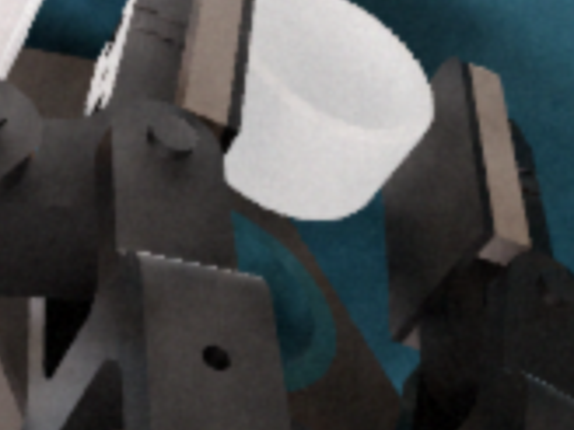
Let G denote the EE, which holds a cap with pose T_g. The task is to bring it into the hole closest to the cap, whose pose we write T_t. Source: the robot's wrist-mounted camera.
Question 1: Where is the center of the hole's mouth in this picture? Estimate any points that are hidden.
(218, 284)
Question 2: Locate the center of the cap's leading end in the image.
(278, 144)
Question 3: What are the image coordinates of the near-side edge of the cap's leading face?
(239, 198)
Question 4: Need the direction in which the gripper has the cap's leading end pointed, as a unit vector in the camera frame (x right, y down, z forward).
[-0.50, 0.66, 0.56]
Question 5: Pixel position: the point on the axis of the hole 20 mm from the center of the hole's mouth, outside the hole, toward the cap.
(285, 188)
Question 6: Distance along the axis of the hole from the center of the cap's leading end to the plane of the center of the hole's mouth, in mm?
23.7 mm
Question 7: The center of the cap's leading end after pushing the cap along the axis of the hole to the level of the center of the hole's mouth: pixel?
(200, 257)
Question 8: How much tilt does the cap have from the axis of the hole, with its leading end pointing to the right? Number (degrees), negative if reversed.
0
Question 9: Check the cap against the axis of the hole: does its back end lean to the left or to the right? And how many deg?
0 degrees
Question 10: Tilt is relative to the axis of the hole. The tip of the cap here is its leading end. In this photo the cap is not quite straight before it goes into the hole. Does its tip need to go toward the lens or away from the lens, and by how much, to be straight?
Toward the lens, 10°
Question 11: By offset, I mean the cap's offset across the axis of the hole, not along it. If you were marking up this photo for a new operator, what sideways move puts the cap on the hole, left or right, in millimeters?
Right, 4.5 mm
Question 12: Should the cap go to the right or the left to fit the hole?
It should go to the right.
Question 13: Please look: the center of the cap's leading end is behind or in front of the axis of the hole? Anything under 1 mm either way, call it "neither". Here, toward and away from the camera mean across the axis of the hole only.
Behind
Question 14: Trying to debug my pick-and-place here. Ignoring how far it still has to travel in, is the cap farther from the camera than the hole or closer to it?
Farther
